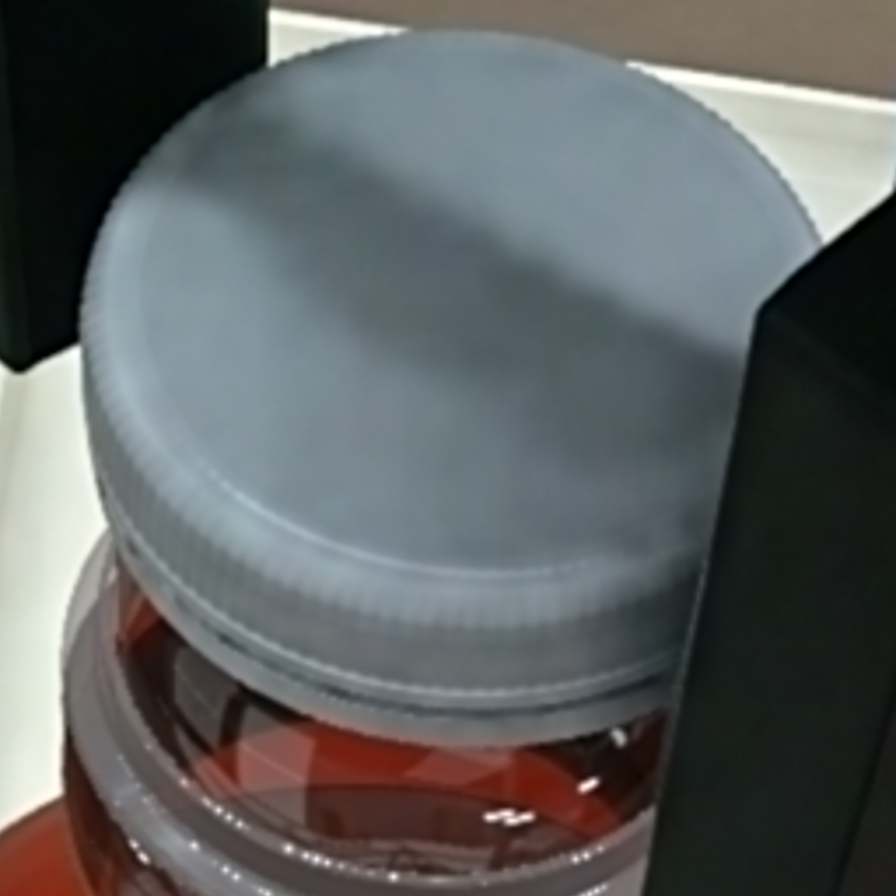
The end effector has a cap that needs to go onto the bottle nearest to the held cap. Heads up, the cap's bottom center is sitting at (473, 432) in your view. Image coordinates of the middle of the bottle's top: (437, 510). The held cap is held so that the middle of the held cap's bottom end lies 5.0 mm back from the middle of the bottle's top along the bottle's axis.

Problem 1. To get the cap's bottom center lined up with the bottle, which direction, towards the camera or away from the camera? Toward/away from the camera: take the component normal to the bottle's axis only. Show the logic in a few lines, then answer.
Bottom at (473, 432), bottle at (437, 510)
Gap along the axis ≈ 5.0 mm
Pushed straight on, it lands at (465, 491)
Its miss has a component of 22.9 px away from the camera
Scale that way ≈ 13.73 px/mm
Offset = 22.9 / 13.73 = 1.7 mm
Final answer: Towards
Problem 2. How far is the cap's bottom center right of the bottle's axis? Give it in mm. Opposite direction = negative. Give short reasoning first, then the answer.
Bottom at (473, 432), bottle at (437, 510)
Gap along the axis ≈ 5.0 mm
Pushed straight on, it lands at (465, 491)
Its miss has a component of 24.6 px right
Scale that way ≈ 18.24 px/mm
Offset = 24.6 / 18.24 = 1.3 mm
Final answer: 1.3
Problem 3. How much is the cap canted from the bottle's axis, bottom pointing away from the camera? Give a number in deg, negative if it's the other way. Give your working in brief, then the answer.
If it were straight, the cap would be seen about 41° from end-on
It's seen about 36° from end-on
Its tail end leans 41 - 36 = 5° towards the camera, so its bottom points away from the camera
Final answer: 5
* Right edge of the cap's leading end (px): (836, 472)
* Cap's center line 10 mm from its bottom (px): (474, 316)
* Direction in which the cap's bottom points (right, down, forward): [-0.16, 0.47, 0.87]
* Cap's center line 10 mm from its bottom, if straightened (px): (490, 305)
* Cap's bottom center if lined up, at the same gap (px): (445, 451)
